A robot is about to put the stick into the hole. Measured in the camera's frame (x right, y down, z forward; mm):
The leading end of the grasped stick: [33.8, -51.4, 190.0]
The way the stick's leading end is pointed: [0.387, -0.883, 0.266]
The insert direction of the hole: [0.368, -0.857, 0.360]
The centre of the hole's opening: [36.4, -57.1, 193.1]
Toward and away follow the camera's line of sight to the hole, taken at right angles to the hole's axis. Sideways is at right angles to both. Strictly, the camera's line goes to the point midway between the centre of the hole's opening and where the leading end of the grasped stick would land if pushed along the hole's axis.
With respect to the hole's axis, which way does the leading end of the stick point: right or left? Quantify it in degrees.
right, 1 degree
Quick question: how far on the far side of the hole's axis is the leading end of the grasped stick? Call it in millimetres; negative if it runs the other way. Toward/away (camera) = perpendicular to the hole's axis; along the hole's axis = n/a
-0.6
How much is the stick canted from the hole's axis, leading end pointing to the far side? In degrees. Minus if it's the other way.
-6
